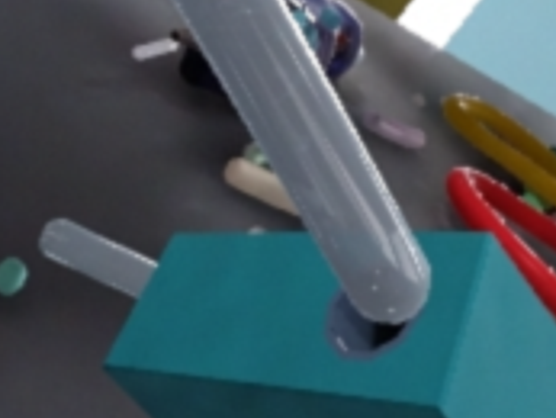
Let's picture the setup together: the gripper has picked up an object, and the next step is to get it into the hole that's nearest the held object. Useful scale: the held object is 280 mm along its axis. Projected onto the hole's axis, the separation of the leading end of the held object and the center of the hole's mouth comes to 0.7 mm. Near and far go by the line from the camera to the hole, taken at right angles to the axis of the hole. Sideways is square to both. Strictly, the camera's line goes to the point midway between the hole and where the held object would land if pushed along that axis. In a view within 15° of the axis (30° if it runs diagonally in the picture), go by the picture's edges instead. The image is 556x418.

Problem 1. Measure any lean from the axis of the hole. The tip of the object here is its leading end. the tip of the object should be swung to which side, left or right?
right
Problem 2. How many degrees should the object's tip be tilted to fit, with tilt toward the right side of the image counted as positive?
7°
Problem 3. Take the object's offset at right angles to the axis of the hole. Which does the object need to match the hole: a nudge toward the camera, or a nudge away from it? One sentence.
It needs a nudge away from the camera.
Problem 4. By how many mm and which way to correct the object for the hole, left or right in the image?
2 mm left
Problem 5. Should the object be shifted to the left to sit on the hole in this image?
Yes
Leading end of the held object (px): (402, 304)
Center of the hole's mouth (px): (373, 307)
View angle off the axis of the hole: 47 deg
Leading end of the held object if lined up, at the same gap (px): (369, 302)
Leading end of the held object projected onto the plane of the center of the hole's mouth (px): (406, 310)
